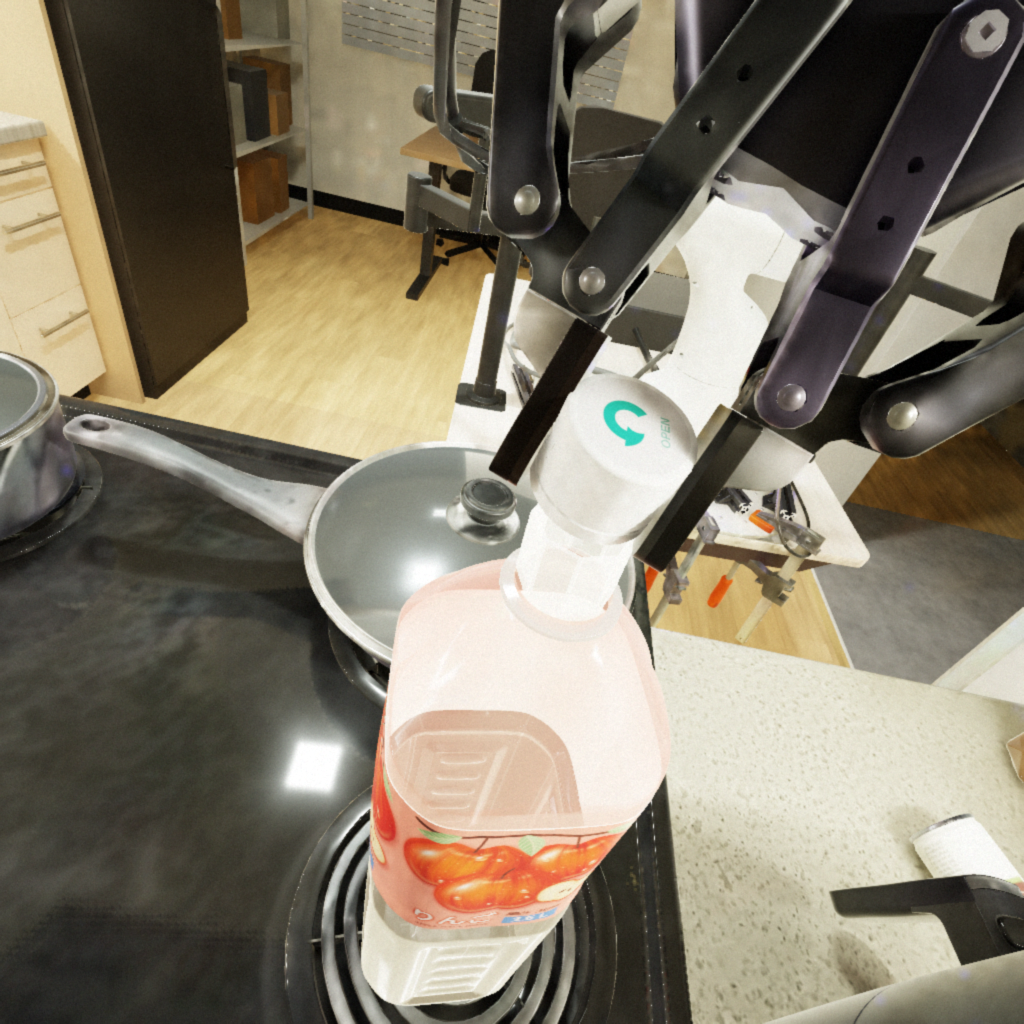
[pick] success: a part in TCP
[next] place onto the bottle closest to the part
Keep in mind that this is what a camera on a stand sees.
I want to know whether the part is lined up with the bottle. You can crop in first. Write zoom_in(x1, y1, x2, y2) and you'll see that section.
zoom_in(450, 310, 750, 610)
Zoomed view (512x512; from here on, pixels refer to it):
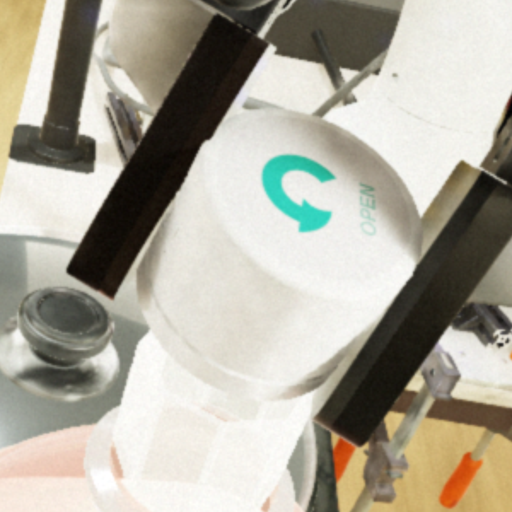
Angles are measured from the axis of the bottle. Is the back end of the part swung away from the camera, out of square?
No
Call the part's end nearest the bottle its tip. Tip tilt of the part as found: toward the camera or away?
As found, the tip is tilted 11.6° away from the camera.
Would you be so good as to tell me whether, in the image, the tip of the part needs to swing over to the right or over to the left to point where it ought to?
It needs to swing 9.7° over to the right.
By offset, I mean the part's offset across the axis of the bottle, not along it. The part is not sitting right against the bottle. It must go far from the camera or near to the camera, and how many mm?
Near to the camera, by 5.4 mm.
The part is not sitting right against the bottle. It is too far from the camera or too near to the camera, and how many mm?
Too far from the camera, by 5.4 mm.
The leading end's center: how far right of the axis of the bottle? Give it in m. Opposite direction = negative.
-0.0012
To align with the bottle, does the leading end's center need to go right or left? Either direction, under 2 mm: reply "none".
none
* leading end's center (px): (241, 303)
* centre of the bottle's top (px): (229, 363)
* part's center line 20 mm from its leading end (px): (304, 210)
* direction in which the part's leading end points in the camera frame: [-0.28, 0.54, 0.79]
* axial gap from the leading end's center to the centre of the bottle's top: 0.0065 m
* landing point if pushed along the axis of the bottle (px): (229, 337)
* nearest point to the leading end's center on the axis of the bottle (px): (242, 328)
